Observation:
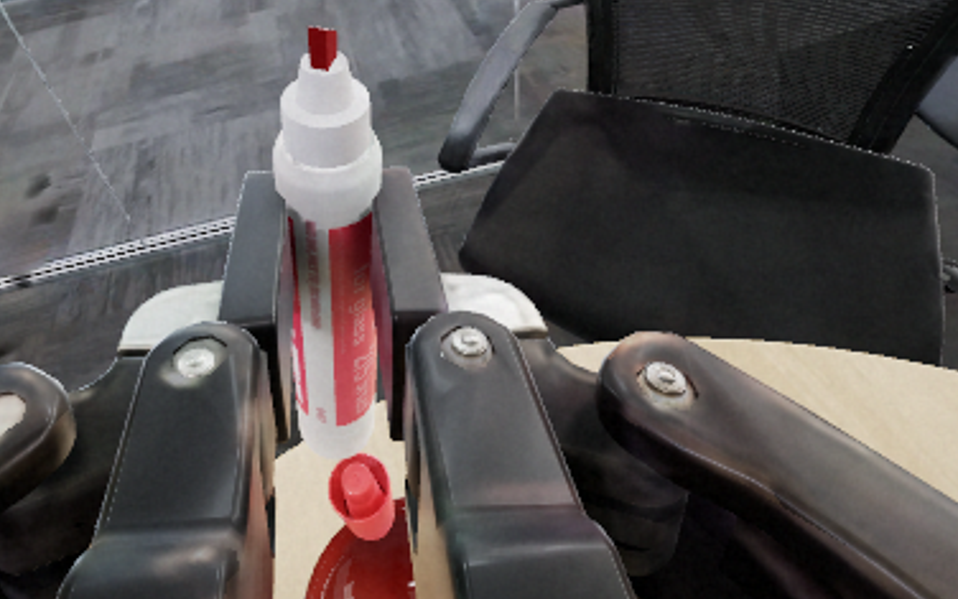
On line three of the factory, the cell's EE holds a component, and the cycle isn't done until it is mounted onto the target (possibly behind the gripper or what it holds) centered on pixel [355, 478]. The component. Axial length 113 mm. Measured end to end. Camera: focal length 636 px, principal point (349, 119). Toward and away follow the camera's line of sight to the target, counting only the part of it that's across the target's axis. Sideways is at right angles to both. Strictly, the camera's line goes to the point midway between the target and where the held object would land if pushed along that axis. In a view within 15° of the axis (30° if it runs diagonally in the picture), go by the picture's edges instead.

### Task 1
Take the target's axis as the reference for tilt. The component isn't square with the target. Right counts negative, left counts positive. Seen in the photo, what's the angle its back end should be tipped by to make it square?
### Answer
9°
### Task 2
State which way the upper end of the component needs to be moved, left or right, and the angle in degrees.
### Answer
Left, 9 degrees
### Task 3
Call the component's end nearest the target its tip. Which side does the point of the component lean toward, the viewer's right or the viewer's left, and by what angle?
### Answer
The viewer's left, 9°
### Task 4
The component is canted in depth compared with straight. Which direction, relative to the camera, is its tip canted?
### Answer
Away from the camera
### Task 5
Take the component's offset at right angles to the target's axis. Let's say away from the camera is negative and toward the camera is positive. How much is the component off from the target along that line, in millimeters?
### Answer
+4 mm
